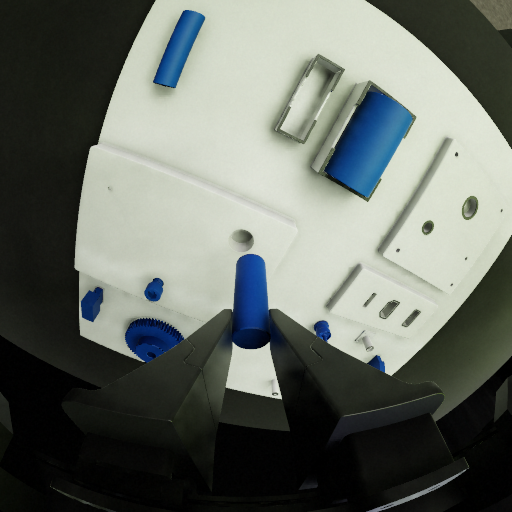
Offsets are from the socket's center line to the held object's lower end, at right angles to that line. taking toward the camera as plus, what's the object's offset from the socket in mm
+2 mm
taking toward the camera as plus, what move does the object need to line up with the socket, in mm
-2 mm
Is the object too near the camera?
Yes
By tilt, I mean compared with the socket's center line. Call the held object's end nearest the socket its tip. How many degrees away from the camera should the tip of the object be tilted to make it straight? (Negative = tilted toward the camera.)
6.4°
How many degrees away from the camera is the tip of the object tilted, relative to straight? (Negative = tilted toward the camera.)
-6.4°
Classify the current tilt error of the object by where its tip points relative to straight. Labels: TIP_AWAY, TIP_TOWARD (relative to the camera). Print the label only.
TIP_TOWARD
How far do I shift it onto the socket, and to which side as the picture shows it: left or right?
6 mm to the left
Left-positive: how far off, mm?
-6 mm
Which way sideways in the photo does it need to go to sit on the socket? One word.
left
